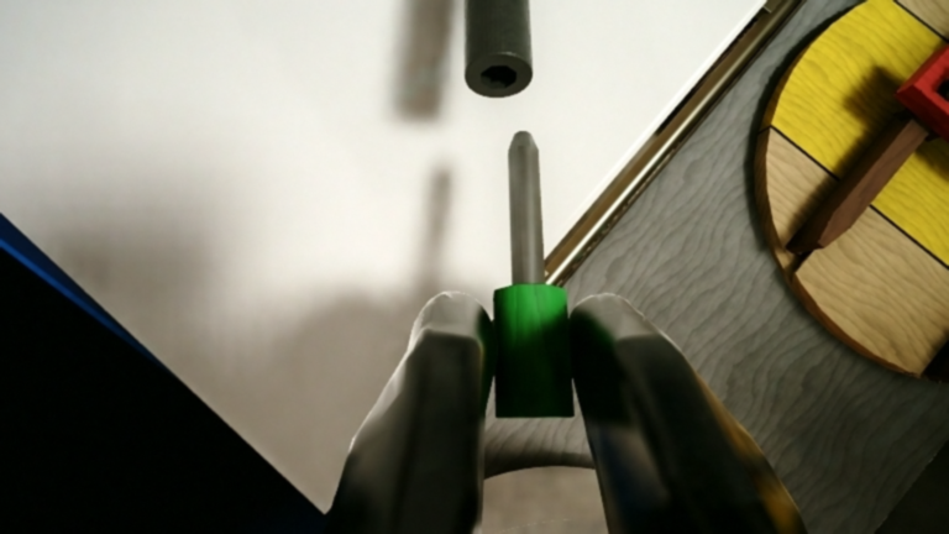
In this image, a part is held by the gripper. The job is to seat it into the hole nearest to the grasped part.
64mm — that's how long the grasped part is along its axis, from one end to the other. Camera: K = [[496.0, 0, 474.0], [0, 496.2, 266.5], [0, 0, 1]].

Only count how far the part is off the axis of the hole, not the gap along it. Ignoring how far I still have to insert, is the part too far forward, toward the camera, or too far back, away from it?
It's too far back.
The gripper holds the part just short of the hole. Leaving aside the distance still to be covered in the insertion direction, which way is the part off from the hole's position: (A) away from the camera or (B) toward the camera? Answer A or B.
A
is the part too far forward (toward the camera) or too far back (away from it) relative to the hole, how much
too far back, 7.7 mm
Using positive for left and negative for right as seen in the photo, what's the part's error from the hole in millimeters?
-5.0 mm
